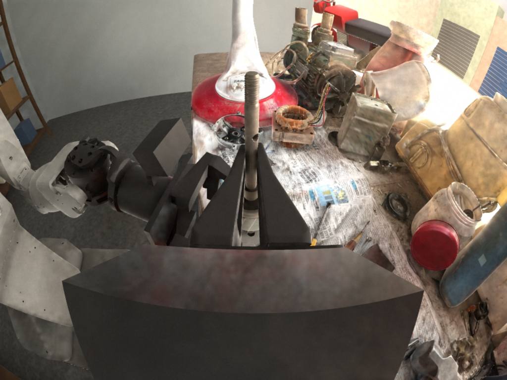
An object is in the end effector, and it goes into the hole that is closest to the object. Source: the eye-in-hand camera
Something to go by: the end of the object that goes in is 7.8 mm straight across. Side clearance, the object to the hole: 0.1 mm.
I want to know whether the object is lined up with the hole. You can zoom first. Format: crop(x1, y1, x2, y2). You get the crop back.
crop(190, 190, 290, 290)
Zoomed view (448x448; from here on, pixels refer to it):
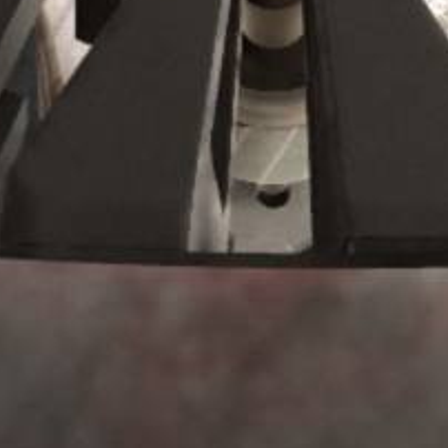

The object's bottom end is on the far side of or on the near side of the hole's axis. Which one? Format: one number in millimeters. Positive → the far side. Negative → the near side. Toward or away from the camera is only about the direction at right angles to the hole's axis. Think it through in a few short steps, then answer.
Bottom at (272, 179), hole at (273, 193)
Gap along the axis ≈ 3.1 mm
Pushed straight in, it lands at (272, 185)
Its miss has a component of 7.0 px to the far side
Scale that way ≈ 3.63 px/mm
Offset = 7.0 / 3.63 = 1.9 mm
=> +1.9

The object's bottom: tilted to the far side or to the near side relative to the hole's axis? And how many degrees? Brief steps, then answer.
If it were straight, the object would be seen about 28° from end-on
It's seen about 27° from end-on
Its back end leans 28 - 27 = 1° to the near side, so its bottom points to the far side
=> 1° to the far side

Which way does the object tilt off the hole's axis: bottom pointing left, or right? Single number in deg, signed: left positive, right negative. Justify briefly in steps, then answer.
Bottom at (272, 179)
50 mm back along its center line: (273, 66)
If it were straight, that would be at (280, 61)
The difference has a component of 6.7 px left
At about 5.04 px/mm, that's 6.7 / 5.04 = 1.3 mm
Its back end leans asin(1.3 / 50) = 1° that way, so its bottom points right
=> -1

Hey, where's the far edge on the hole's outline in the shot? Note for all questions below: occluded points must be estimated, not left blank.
(274, 178)

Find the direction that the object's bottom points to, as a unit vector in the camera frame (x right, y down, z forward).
[-0.01, 0.60, 0.80]
